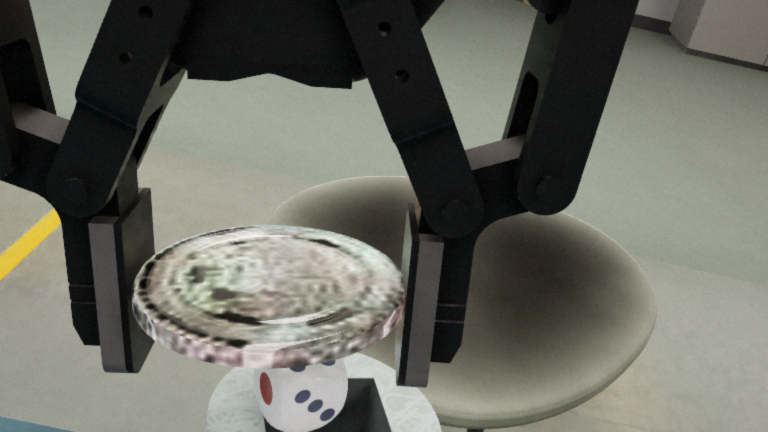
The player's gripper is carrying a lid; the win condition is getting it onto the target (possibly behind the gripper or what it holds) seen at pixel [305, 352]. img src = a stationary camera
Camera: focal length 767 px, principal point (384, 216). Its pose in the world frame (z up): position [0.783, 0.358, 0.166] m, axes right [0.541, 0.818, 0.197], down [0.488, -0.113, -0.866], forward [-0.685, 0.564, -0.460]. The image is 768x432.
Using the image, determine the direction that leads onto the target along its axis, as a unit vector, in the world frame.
[0.00, 0.00, -1.00]

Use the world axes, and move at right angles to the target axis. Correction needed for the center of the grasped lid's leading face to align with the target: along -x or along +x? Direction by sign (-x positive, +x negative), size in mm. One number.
-5.6

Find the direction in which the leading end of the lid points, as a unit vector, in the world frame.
[0.15, 0.06, -0.99]

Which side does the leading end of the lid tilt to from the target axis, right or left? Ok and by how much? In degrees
7.7 degrees right

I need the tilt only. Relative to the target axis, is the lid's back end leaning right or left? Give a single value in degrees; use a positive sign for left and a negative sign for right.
7.7

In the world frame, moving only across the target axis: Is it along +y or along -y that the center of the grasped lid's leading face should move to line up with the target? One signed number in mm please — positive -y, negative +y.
-8.0

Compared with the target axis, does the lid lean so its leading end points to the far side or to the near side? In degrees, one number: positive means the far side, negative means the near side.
-5.5

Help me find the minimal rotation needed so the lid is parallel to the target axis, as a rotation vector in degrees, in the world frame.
[-3, 9, 0]
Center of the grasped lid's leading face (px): (272, 292)
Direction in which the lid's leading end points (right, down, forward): [-0.06, 0.92, 0.38]
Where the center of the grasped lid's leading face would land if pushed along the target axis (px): (263, 345)
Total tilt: 9.4 degrees
